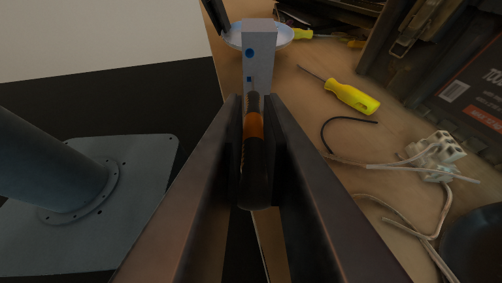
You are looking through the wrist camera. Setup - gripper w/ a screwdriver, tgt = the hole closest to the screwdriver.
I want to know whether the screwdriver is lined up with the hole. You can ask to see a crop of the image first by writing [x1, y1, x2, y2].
[210, 30, 310, 130]
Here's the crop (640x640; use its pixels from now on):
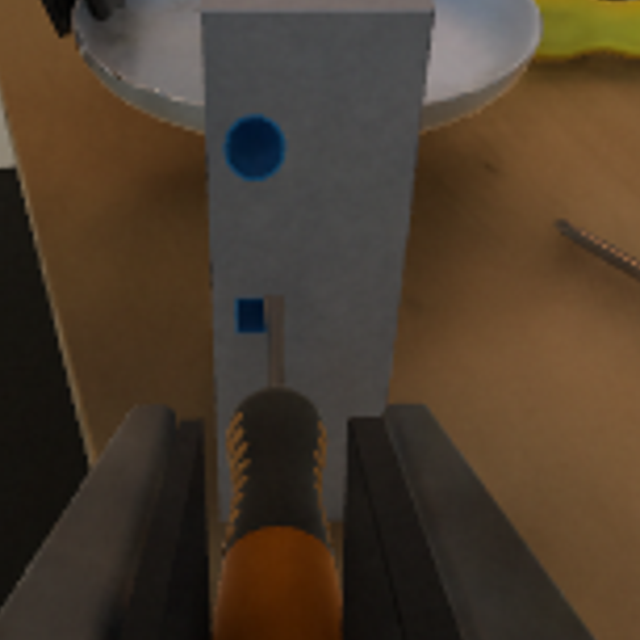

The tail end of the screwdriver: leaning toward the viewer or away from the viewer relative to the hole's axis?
Toward

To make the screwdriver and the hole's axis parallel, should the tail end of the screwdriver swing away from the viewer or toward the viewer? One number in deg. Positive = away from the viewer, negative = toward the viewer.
7
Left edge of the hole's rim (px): [227, 150]
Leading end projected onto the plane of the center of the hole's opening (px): [269, 195]
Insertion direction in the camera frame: [-0.02, -0.79, 0.61]
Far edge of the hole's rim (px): [256, 177]
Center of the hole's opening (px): [255, 148]
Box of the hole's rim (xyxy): [227, 118, 282, 177]
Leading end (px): [274, 297]
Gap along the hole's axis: 34 mm
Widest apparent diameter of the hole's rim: 59 px
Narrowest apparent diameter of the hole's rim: 55 px

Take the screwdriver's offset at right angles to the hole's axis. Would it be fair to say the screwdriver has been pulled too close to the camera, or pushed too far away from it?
pushed
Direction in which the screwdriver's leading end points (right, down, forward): [0.00, -0.71, 0.70]
